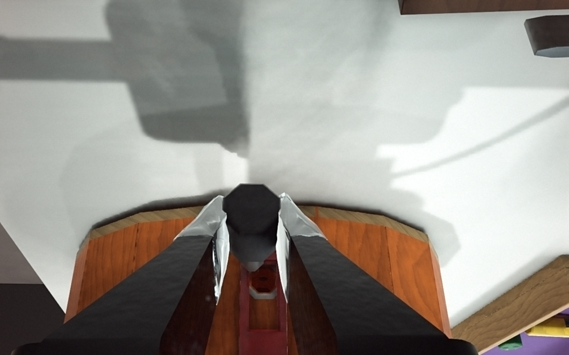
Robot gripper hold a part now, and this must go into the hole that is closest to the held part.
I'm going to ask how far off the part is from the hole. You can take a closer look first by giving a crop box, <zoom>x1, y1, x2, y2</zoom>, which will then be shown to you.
<zoom>170, 175, 350, 355</zoom>
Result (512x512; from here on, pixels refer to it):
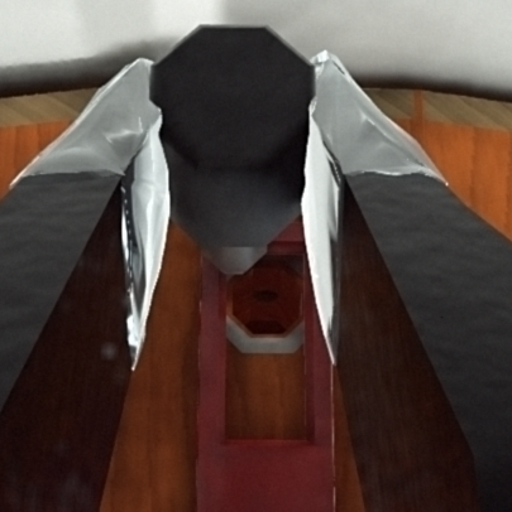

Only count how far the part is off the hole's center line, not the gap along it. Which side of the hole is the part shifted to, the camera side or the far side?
The far side, 10.3 mm.

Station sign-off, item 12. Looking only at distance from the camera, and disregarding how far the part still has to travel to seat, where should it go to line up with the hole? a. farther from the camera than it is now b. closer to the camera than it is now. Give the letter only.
b

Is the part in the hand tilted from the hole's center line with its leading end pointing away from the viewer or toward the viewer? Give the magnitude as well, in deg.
1° away

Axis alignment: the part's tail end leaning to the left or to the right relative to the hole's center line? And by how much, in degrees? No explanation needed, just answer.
0°
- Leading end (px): (233, 255)
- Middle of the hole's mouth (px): (266, 340)
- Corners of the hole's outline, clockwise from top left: (225, 247), (307, 247), (309, 440), (222, 440)
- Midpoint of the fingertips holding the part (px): (234, 76)
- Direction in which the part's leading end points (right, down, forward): [-0.04, 0.52, 0.85]
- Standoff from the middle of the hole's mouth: 1.8 mm
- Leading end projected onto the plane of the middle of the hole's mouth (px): (233, 261)
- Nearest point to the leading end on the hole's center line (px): (266, 335)
